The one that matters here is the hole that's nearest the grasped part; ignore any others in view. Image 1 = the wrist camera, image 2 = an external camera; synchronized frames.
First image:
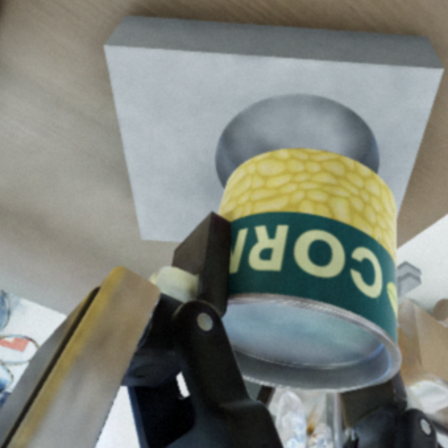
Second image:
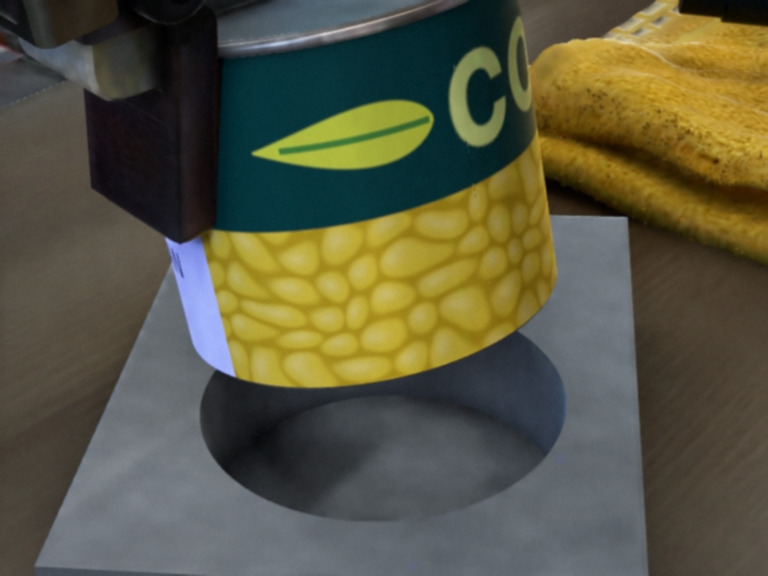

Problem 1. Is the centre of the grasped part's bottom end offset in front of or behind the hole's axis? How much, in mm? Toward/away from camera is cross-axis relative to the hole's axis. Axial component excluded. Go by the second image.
4.5 mm in front
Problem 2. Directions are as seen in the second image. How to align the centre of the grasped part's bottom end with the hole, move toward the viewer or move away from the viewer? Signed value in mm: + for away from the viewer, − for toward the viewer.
4.5
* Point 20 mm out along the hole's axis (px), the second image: (378, 308)
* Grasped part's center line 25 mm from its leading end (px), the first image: (300, 265)
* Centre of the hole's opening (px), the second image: (382, 398)
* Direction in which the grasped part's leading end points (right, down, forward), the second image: [0.17, 0.89, 0.41]
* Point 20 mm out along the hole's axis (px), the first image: (296, 198)
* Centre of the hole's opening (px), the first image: (296, 166)
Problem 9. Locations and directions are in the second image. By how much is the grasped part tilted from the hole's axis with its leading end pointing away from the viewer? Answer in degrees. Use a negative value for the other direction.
-8
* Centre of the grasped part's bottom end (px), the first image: (308, 209)
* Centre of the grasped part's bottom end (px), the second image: (373, 297)
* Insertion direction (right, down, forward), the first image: [0.04, -0.66, 0.75]
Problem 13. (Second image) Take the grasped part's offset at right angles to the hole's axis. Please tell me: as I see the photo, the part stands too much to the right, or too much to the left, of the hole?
Too much to the left
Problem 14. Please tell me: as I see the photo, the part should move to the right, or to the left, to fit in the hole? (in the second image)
To the right
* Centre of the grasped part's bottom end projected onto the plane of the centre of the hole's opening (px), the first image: (307, 167)
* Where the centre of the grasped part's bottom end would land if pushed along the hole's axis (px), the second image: (378, 413)
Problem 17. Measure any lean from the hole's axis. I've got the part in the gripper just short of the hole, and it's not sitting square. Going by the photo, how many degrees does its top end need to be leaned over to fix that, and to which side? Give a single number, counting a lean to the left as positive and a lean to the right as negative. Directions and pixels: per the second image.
-8°
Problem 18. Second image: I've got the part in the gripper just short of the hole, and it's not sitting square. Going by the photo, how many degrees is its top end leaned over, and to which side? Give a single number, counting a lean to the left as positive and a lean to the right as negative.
8°
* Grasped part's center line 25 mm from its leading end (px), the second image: (346, 163)
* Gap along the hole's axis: 25.3 mm
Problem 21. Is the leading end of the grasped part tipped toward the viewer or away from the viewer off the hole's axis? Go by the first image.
Toward
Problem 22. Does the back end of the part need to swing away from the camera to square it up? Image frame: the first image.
No
